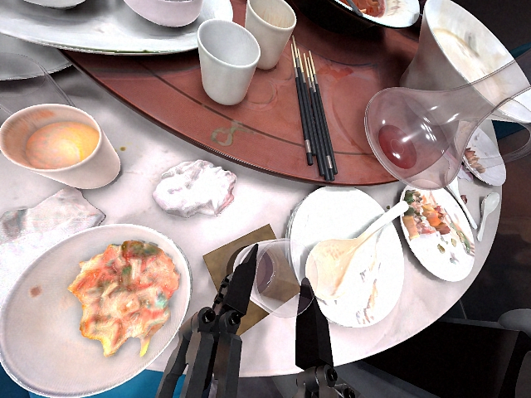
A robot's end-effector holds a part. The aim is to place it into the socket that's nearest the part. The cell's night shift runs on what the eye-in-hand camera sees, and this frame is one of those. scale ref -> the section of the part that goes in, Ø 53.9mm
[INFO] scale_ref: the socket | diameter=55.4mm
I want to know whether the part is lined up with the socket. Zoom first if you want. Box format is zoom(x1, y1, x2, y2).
zoom(210, 210, 330, 330)
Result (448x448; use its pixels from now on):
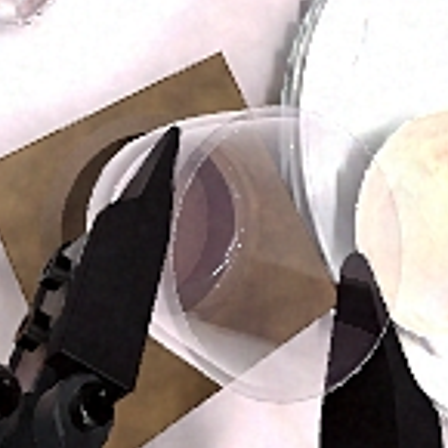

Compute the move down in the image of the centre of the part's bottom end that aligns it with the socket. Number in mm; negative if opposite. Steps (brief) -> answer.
Leading end at (169, 218), socket at (151, 224)
Gap along the axis ≈ 20.0 mm
Pushed straight in, it lands at (153, 215)
Its miss has a component of 9.1 px up in the image
Scale that way ≈ 3.42 px/mm
Offset = 9.1 / 3.42 = 2.7 mm
=> +2.7

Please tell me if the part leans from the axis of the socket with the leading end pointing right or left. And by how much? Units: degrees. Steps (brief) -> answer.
Leading end at (169, 218)
50 mm back along its center line: (249, 236)
If it were straight, that would be at (228, 231)
The difference has a component of 21.6 px right
At about 4.26 px/mm, that's 21.6 / 4.26 = 5.1 mm
Its back end leans asin(5.1 / 50) = 6° that way, so its leading end points left
=> 6° left

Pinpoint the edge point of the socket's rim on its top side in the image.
(153, 132)

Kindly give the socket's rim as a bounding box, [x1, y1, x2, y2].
[60, 132, 235, 323]

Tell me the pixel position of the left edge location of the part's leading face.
(85, 221)

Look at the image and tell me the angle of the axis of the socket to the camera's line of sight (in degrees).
14

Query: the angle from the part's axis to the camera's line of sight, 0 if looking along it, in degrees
21

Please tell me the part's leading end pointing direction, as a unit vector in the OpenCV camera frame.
[-0.40, 0.25, 0.88]
